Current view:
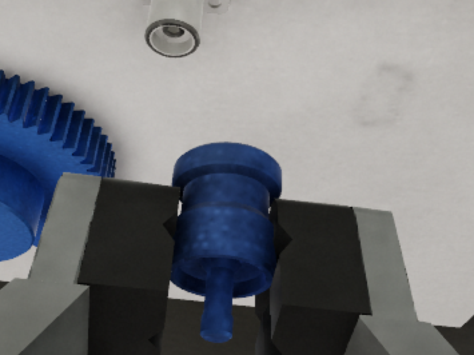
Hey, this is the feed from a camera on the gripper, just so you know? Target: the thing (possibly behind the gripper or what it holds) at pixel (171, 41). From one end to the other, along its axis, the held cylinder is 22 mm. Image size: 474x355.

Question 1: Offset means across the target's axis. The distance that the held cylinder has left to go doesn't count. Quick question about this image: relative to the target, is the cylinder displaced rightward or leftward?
It's displaced rightward.
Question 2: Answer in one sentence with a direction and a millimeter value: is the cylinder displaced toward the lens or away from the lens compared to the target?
It is displaced 1.3 mm away from the lens.
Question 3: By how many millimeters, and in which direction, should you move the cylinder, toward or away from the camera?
1.3 mm toward the camera
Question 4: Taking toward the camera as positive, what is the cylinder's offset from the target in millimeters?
-1.3 mm
